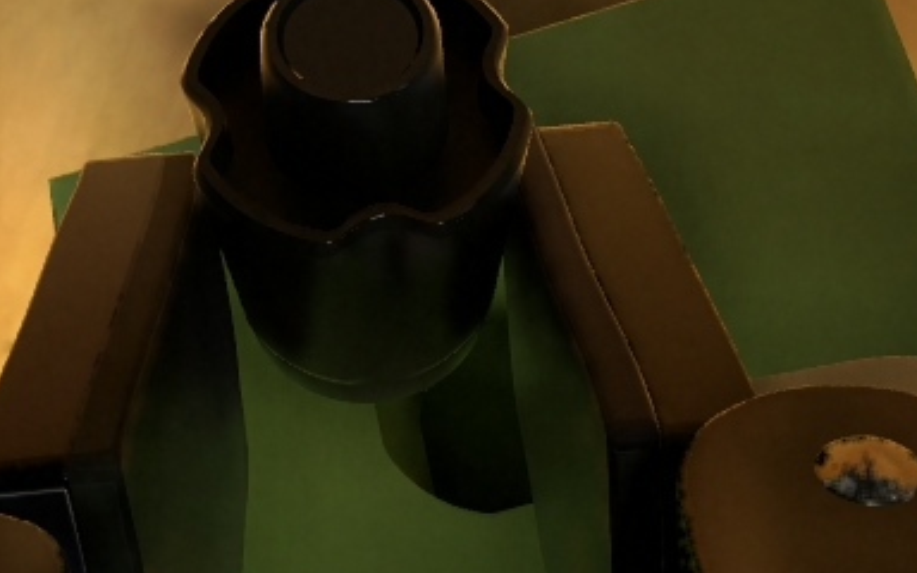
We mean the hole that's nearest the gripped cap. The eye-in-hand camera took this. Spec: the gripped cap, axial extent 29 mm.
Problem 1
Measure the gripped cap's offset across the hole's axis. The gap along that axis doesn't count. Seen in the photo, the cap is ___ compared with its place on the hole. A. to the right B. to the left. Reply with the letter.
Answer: B
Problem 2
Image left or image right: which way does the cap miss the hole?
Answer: Image left
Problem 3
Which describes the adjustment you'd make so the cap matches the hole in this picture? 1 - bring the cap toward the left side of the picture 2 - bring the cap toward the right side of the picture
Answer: 2
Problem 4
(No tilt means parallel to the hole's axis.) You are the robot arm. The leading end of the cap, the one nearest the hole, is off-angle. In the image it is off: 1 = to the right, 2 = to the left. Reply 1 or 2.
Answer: 2
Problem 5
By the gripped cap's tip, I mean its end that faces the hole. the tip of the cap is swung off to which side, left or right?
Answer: left
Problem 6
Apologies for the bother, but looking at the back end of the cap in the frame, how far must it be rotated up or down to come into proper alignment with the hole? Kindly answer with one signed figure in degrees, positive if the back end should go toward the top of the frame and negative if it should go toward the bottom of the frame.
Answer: -8°
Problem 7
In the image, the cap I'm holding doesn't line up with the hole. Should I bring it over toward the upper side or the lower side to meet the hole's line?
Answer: lower
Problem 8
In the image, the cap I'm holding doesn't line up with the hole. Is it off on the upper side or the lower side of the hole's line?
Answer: upper
